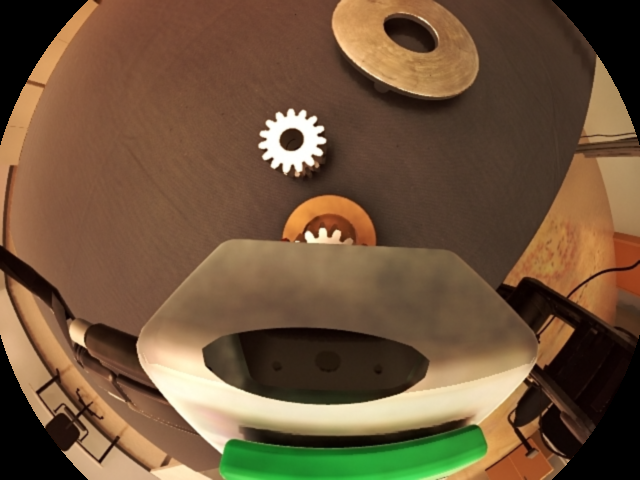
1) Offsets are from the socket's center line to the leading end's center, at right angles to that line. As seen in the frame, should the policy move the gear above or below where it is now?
Above

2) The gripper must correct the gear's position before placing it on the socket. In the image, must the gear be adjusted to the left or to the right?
To the right
